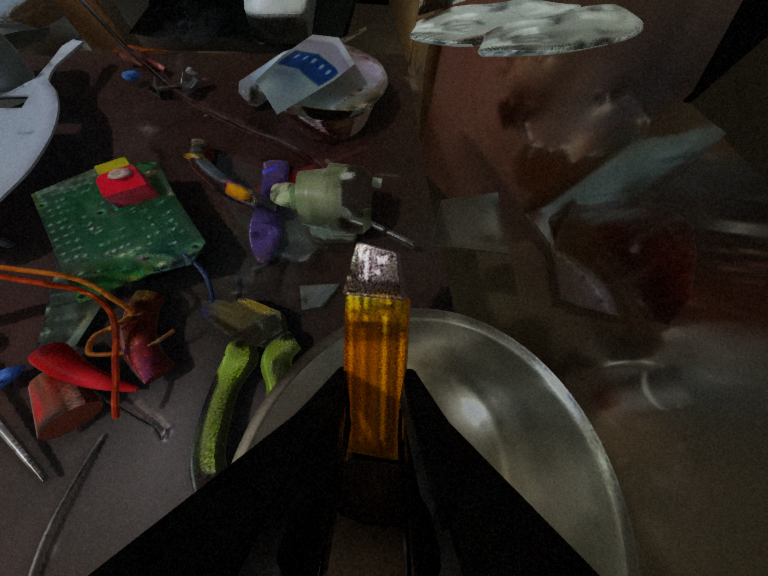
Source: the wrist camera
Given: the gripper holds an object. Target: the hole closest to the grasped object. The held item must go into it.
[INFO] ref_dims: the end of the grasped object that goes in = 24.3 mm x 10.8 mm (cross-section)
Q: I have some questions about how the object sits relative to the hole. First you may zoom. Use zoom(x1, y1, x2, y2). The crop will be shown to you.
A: zoom(210, 260, 520, 570)
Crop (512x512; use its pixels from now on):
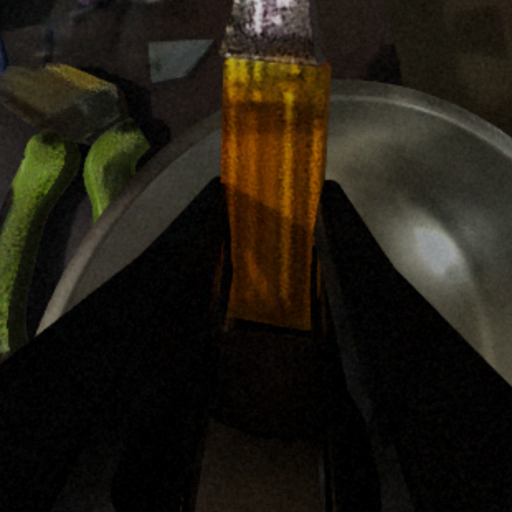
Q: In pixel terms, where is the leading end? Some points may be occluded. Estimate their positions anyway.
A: (267, 308)
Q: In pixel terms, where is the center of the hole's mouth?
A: (282, 313)
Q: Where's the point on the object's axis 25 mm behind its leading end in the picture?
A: (274, 214)
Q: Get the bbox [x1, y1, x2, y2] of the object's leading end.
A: [217, 284, 314, 336]
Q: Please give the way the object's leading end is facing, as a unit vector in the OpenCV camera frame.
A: [-0.08, 0.99, 0.11]
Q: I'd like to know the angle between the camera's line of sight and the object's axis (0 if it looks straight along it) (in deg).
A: 49
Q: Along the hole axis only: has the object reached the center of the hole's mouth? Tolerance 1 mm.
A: No
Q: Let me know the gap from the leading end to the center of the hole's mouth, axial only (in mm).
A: 4.7
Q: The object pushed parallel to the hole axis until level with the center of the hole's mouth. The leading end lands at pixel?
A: (266, 326)
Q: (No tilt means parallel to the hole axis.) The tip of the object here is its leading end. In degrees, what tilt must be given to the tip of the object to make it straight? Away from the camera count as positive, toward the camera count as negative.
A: -3°
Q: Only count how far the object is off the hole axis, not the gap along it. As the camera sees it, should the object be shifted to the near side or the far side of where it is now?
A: the far side
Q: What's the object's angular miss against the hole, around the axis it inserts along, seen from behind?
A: 8 degrees clockwise
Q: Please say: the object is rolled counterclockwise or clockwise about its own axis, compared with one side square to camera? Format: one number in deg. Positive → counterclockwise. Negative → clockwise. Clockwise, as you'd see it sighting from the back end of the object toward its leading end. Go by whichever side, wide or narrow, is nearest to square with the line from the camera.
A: -11
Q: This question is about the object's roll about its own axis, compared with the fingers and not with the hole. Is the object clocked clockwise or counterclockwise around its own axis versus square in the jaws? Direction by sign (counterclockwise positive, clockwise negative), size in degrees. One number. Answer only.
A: -11
